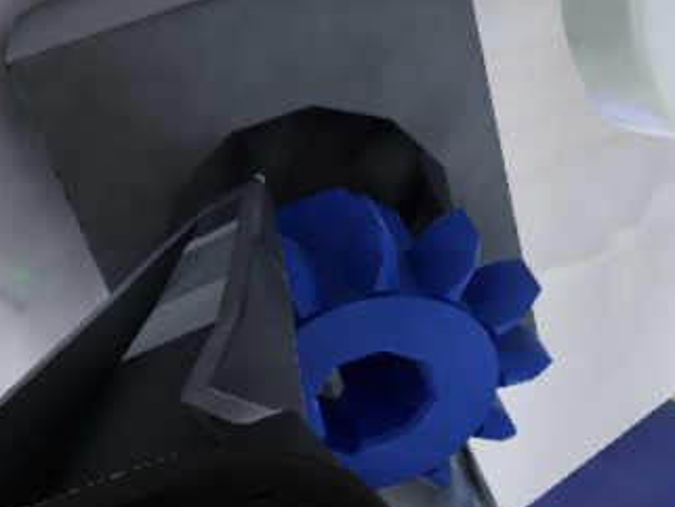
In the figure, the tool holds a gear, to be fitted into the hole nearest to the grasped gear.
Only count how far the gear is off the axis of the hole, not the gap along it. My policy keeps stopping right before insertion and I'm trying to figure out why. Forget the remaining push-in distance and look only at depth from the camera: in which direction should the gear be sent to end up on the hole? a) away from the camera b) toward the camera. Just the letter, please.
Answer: b
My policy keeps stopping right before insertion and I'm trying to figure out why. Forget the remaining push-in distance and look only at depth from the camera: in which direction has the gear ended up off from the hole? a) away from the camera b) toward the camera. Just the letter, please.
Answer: a
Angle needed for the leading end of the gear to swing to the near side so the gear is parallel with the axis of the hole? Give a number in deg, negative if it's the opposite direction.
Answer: -5.5
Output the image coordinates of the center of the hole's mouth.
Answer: (313, 247)
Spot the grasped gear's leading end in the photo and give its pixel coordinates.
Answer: (323, 265)
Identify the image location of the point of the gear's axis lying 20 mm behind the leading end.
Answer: (355, 350)
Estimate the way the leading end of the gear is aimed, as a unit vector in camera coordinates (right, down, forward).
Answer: [-0.20, -0.54, 0.82]
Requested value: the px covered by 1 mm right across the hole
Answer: 6.5
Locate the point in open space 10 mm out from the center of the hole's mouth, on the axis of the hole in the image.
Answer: (326, 281)
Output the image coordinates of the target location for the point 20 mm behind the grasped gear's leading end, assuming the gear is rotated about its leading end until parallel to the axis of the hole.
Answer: (352, 340)
